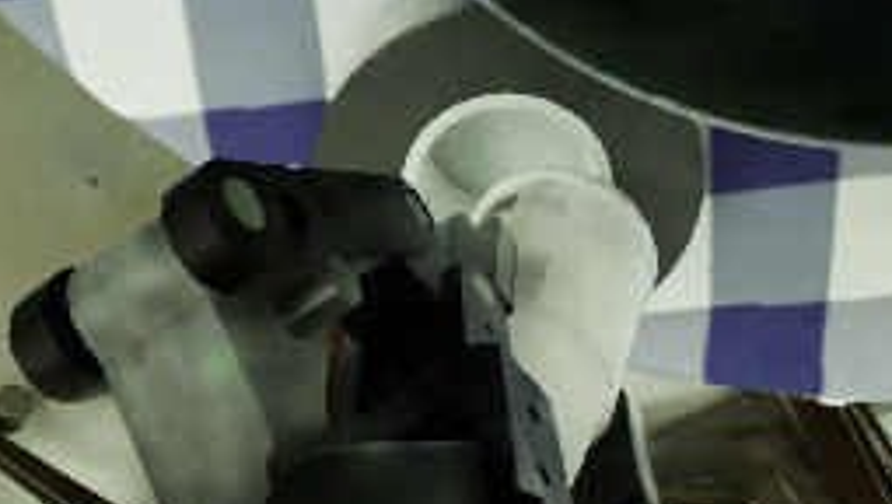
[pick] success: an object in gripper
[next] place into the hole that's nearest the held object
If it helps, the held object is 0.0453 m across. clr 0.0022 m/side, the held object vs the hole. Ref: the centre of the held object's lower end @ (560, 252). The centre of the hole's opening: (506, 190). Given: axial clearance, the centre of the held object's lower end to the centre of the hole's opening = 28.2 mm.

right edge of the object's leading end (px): (656, 255)
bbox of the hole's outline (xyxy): [415, 107, 598, 267]
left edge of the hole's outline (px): (416, 198)
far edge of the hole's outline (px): (515, 267)
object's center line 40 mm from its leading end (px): (526, 349)
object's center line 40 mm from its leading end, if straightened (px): (577, 367)
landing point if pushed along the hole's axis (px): (551, 193)
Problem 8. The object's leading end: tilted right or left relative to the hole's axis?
right
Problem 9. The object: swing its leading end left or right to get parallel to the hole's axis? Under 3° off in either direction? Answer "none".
left
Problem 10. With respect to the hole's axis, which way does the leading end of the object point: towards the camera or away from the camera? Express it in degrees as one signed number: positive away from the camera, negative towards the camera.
6
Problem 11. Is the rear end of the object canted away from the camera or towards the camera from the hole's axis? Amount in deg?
towards, 6°
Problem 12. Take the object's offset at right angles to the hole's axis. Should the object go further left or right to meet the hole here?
left
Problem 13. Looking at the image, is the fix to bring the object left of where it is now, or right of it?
The fix is to bring it left.
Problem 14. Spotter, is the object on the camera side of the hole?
No
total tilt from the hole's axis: 15°
